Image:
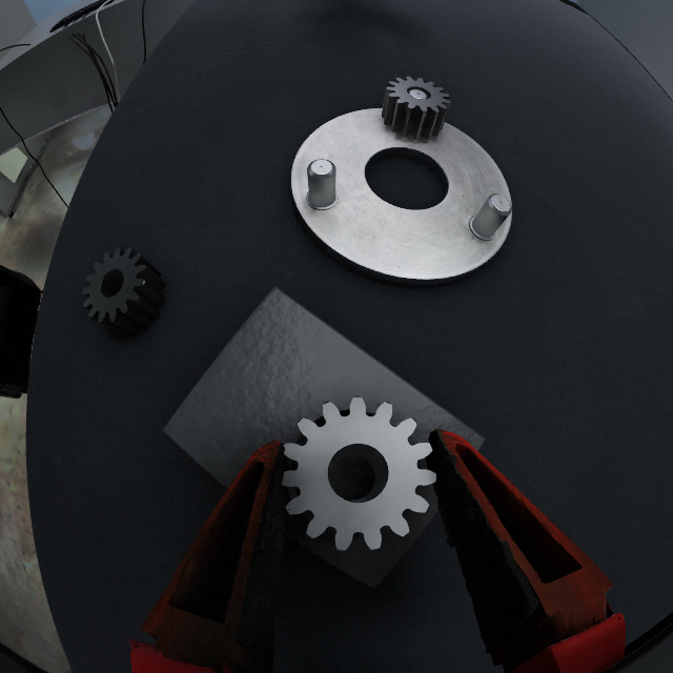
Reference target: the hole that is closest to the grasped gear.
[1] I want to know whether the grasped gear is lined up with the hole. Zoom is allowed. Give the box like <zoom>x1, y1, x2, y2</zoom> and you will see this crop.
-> <zoom>230, 340, 460, 570</zoom>
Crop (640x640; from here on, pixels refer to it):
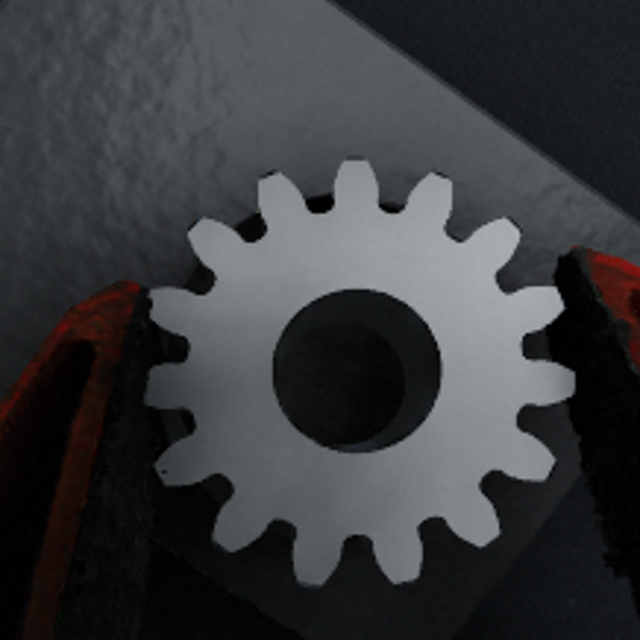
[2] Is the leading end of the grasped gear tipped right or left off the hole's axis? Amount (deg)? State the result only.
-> right, 0.2°
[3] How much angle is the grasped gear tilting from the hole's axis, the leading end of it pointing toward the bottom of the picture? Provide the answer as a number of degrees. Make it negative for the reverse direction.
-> +12.9
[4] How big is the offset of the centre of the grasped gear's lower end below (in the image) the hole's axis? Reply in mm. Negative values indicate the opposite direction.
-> +0.3
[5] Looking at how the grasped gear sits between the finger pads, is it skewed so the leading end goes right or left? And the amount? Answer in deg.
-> left, 0.4°
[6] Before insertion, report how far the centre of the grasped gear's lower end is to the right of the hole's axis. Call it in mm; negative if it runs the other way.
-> +0.1
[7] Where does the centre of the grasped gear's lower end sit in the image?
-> (341, 383)
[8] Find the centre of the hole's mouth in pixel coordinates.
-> (336, 372)
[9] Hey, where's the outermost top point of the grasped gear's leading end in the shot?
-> (338, 213)
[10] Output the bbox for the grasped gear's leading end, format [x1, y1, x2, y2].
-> [165, 214, 516, 554]
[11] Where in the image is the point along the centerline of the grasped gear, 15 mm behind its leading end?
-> (349, 376)
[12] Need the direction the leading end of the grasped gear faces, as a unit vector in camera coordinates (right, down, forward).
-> [-0.01, 0.46, 0.89]
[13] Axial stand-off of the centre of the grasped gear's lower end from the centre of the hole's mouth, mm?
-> Hard to tell when looking along the axis: about 1 to 14 mm. A look from the side would help.
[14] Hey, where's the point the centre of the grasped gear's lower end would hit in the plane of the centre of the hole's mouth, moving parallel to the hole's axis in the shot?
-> (337, 375)
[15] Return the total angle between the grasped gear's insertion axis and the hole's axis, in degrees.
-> 12.9°
